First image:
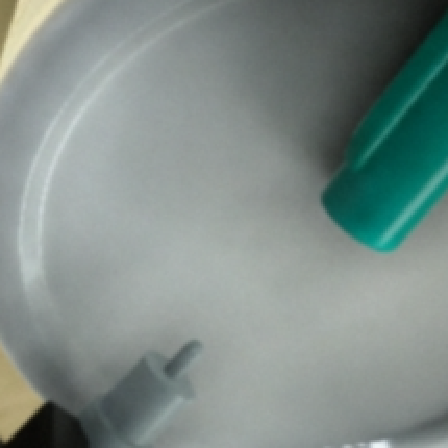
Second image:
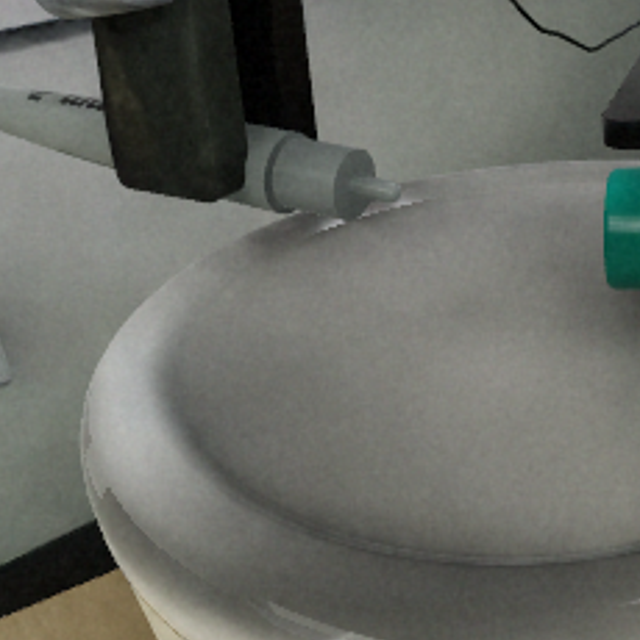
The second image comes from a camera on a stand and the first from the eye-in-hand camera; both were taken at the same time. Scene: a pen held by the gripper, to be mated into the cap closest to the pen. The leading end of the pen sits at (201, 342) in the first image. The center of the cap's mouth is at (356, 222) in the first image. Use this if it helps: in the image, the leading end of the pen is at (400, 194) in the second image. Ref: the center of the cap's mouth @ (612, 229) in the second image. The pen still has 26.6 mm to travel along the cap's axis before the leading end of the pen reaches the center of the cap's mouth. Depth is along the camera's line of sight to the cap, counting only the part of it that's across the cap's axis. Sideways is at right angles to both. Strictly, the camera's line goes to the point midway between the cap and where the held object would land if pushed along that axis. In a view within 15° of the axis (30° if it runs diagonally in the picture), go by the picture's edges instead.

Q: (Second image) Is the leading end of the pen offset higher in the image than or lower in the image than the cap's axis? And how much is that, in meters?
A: Higher, 0.0040 m

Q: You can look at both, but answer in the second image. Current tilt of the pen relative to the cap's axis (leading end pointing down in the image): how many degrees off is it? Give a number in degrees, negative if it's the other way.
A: 10

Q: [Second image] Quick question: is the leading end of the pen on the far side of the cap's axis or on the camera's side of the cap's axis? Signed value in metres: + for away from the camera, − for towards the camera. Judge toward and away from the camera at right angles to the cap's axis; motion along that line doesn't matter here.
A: 0.0065

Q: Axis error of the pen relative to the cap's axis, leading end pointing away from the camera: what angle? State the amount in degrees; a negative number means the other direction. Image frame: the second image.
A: -5

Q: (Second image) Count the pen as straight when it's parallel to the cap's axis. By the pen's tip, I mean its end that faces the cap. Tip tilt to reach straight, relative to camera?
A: 5° away from the camera.
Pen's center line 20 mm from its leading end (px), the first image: (109, 438)
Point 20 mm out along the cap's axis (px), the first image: (270, 326)
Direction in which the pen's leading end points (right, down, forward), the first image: [0.63, -0.73, -0.26]
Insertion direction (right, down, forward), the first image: [0.51, -0.75, -0.42]
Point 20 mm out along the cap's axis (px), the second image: (430, 228)
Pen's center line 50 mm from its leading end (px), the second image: (132, 137)
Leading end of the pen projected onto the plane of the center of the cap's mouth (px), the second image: (620, 191)
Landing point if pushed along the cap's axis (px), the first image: (312, 201)

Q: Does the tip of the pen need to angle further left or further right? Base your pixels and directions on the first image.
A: Further left
